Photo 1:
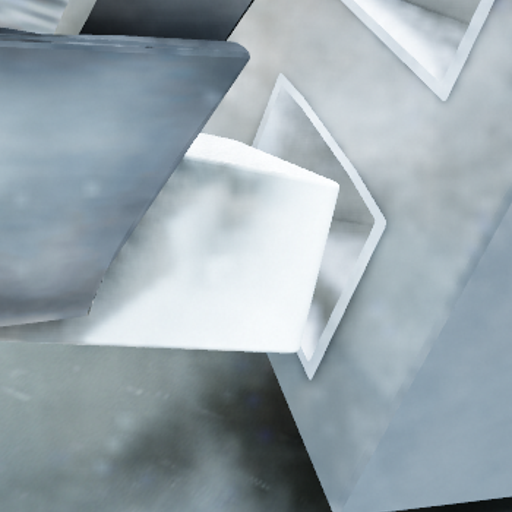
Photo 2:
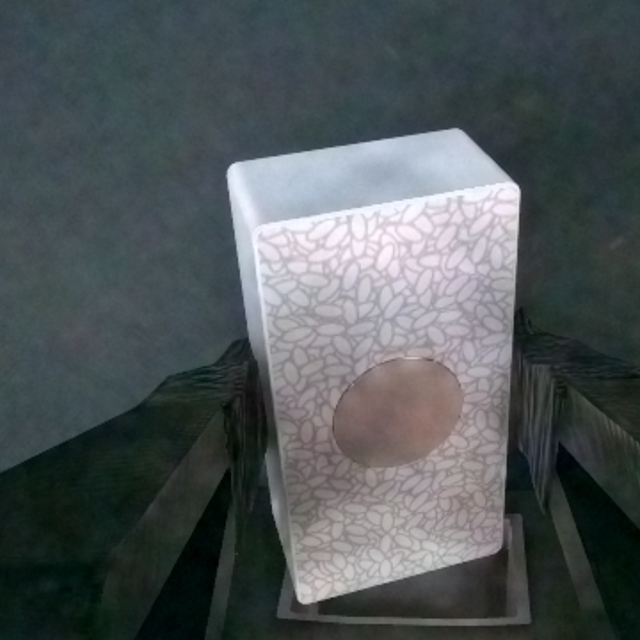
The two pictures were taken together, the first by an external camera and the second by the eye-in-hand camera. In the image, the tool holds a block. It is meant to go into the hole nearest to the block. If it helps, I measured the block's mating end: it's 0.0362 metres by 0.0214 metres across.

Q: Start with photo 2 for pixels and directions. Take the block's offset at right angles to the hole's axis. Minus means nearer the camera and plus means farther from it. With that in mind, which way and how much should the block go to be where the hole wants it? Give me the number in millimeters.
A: -2.7 mm
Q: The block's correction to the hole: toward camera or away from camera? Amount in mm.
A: Toward camera, 2.7 mm.
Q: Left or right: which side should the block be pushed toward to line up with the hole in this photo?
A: right
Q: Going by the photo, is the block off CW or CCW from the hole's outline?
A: It's off 20.7° CCW.
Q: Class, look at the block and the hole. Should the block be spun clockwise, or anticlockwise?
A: clockwise
